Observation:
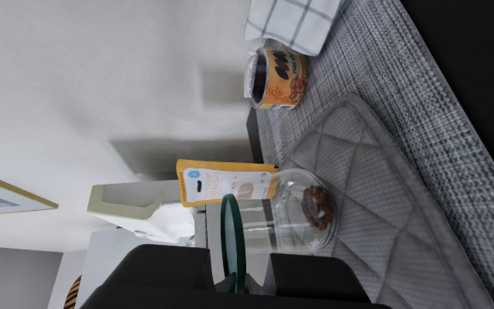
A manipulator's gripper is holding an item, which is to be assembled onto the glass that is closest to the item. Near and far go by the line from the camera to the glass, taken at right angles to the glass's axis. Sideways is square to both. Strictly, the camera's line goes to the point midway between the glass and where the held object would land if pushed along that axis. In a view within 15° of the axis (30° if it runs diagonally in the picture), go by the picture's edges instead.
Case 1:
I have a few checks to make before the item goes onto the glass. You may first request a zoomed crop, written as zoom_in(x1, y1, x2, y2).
zoom_in(140, 69, 380, 309)
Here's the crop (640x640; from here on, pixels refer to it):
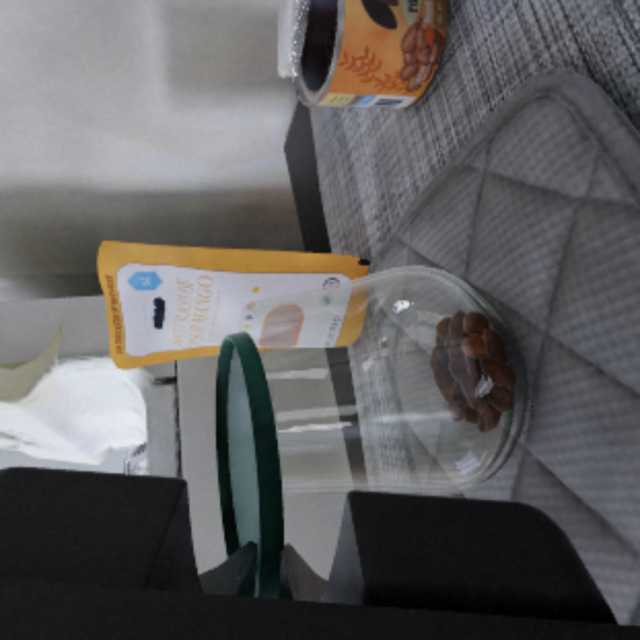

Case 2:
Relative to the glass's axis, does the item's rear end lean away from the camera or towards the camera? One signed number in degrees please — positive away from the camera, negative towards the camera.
-1

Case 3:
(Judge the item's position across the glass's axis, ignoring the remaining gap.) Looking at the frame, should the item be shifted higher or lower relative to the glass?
Higher

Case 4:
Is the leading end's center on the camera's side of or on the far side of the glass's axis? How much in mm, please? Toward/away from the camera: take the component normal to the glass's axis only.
Hard to tell from this view: probably between 9 mm to the camera's side and 9 mm to the far side. I'd look again from closer, or from another side.

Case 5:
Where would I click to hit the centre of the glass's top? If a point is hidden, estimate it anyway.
[252, 393]

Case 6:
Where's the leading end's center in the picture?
[250, 459]

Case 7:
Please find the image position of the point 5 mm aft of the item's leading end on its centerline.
[236, 461]

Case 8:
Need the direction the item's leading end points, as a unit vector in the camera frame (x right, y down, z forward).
[0.96, -0.01, 0.27]

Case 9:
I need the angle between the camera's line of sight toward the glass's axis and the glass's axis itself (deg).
80

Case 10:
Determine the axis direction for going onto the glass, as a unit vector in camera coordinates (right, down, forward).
[0.96, -0.03, 0.27]

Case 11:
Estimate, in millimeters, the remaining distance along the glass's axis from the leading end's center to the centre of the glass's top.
4 mm

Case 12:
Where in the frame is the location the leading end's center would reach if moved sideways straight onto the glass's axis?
[242, 395]

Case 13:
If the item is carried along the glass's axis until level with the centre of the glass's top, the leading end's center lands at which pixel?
[260, 457]

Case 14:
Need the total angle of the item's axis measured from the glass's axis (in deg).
1
